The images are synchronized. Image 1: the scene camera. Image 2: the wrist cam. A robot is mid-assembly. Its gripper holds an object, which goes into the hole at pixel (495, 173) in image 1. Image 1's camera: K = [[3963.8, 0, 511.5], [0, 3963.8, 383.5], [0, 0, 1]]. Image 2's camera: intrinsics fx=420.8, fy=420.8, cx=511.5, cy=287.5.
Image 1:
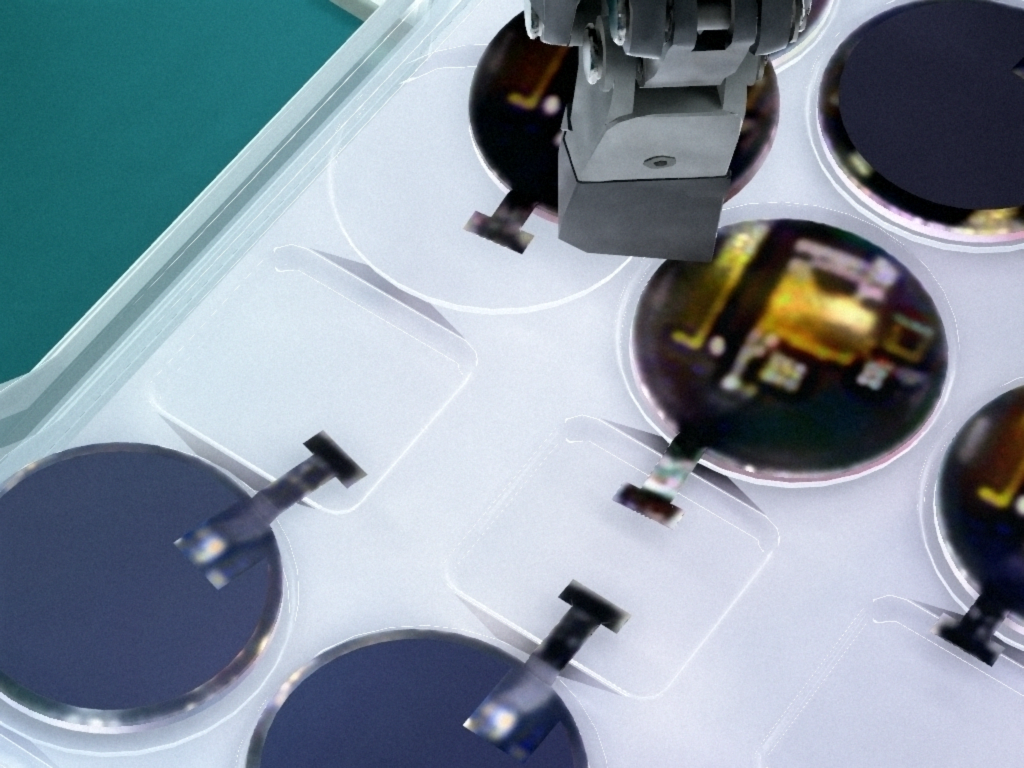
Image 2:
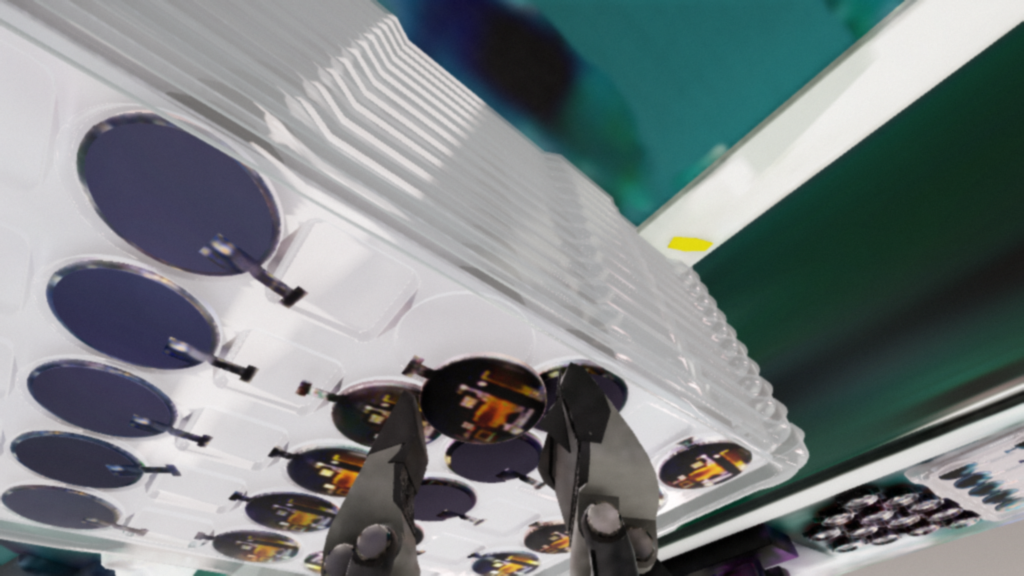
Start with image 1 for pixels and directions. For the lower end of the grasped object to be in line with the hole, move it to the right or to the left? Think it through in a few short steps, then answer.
Leading end at (623, 111), hole at (495, 173)
Gap along the axis ≈ 6.6 mm
Pushed straight in, it lands at (621, 139)
Its miss has a component of 122.7 px to the right
Scale that way ≈ 6.76 px/mm
Offset = 122.7 / 6.76 = 18.2 mm
=> left
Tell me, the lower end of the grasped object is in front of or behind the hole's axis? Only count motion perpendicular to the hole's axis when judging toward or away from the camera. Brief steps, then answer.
Image 1: leading end at (623, 111), hole at (495, 173)
Image 2: leading end at (483, 397), hole at (465, 348)
Let g be the gap along the axis, d the offset away from image 1's camera, and s the offset to the right in image 1
s ≈ 18.1 mm
In image 1 it looks 10.2 mm out along the axis: 0.62 g + 0.78 d - 0.02 s = 10.2
In image 2 it looks 7.4 mm across the axis (right is positive): 1.0 d - 0.05 s = 7.4
Solving: g = 6.6 mm, d = 8.3 mm
=> behind
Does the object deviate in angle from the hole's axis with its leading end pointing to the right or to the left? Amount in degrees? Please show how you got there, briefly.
Leading end at (623, 111)
10 mm back along its center line: (621, 68)
If it were straight, that would be at (628, 67)
The difference has a component of 6.3 px to the left
At about 6.9 px/mm, that's 6.3 / 6.9 = 0.9 mm
Its back end leans asin(0.9 / 10) = 5° that way, so its leading end points to the right
=> right, 5°
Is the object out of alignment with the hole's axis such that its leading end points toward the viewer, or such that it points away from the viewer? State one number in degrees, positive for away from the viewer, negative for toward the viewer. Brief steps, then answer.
Leading end at (623, 111)
10 mm back along its center line: (621, 68)
If it were straight, that would be at (628, 67)
The difference has a component of 1.6 px toward the viewer
At about 5.3 px/mm, that's 1.6 / 5.3 = 0.3 mm
Its back end leans asin(0.3 / 10) = 2° that way, so its leading end points away from the viewer
=> +2
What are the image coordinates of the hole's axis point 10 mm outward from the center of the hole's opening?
(497, 130)
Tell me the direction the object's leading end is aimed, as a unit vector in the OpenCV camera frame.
[0.05, 0.56, 0.83]
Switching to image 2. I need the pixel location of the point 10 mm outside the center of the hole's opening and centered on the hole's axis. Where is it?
(464, 371)
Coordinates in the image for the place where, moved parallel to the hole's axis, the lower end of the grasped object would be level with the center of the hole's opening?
(483, 383)
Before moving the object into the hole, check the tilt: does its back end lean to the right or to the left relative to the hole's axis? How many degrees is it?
left, 1°
